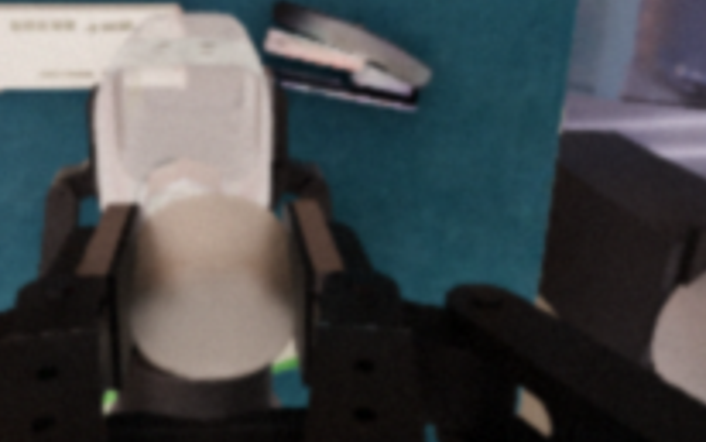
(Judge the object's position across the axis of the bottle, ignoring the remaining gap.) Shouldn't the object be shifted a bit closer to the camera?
No
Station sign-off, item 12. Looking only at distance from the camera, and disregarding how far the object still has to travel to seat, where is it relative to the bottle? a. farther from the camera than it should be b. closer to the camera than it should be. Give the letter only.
b
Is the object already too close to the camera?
Yes
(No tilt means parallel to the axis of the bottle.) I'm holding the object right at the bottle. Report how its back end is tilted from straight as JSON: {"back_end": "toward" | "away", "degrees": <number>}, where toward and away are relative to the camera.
{"back_end": "away", "degrees": 18}
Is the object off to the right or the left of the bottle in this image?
The right
